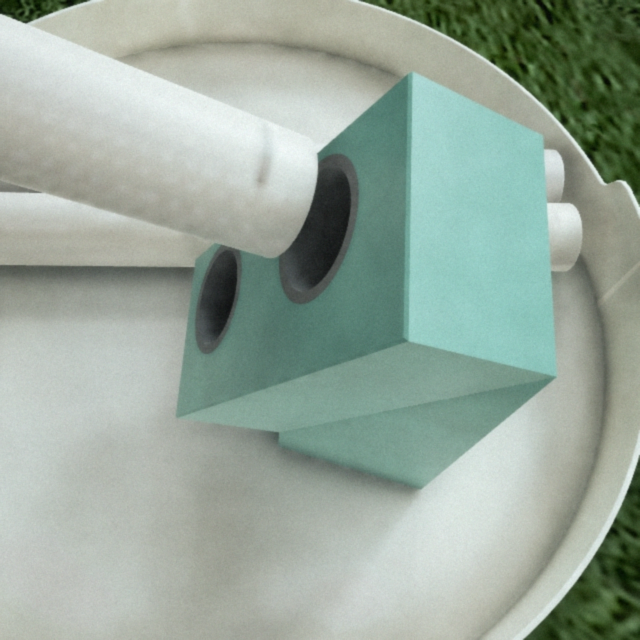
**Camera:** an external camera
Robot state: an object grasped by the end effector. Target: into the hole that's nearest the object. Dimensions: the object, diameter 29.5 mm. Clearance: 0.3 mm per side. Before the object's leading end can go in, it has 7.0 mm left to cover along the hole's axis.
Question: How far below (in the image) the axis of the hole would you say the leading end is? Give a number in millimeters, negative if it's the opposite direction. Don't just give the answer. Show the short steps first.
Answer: Leading end at (286, 198), hole at (315, 229)
Gap along the axis ≈ 7.0 mm
Pushed straight in, it lands at (312, 206)
Its miss has a component of 20.3 px up in the image
Scale that way ≈ 4.24 px/mm
Offset = 20.3 / 4.24 = 4.8 mm
Answer: -4.8
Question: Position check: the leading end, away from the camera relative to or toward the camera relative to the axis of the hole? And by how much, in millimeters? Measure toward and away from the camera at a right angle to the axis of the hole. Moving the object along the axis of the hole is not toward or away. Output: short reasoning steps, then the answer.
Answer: Leading end at (286, 198), hole at (315, 229)
Gap along the axis ≈ 7.0 mm
Pushed straight in, it lands at (312, 206)
Its miss has a component of 9.6 px away from the camera
Scale that way ≈ 1.81 px/mm
Offset = 9.6 / 1.81 = 5.3 mm
Answer: away, 5.3 mm
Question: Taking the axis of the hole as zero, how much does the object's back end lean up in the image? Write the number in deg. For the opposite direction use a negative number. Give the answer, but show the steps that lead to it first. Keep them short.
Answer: Leading end at (286, 198)
50 mm back along its center line: (66, 122)
If it were straight, that would be at (66, 124)
The difference has a component of 1.7 px up in the image
At about 5.09 px/mm, that's 1.7 / 5.09 = 0.3 mm
Its back end leans asin(0.3 / 50) = 0° that way
Answer: 0
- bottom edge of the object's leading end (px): (267, 257)
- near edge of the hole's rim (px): (344, 239)
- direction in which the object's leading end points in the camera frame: [0.86, 0.21, 0.47]
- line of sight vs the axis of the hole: 64°
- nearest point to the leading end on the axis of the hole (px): (289, 220)
